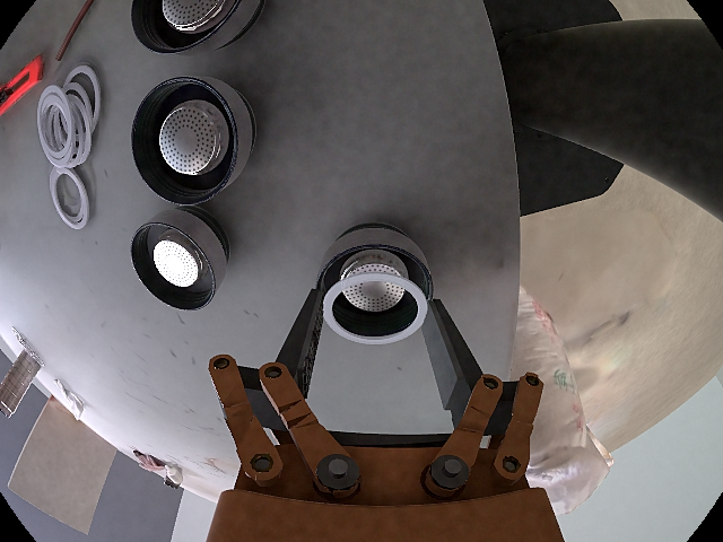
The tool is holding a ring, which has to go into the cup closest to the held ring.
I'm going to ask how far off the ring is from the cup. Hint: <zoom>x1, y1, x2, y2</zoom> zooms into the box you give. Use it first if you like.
<zoom>280, 210, 460, 390</zoom>
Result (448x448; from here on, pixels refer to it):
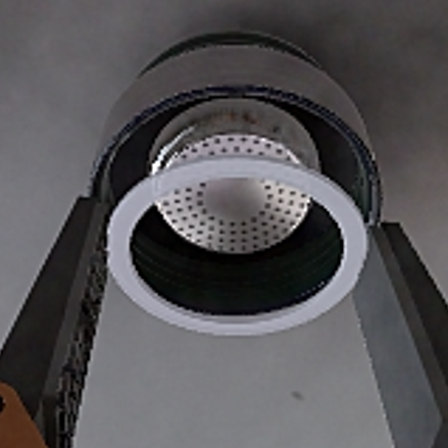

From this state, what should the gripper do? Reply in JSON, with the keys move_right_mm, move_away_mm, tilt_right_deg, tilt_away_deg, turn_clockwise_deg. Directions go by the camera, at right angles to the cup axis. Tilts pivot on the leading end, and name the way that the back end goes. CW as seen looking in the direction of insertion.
{"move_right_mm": -0.1, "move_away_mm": -4.7, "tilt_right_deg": 1, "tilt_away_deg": -5, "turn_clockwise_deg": 0}
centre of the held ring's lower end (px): (236, 252)
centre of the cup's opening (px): (235, 215)
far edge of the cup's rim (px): (238, 313)
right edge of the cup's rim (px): (375, 210)
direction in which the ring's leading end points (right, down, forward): [0.03, -0.64, 0.77]
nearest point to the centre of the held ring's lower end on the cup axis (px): (235, 236)
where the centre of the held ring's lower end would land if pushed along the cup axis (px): (236, 231)
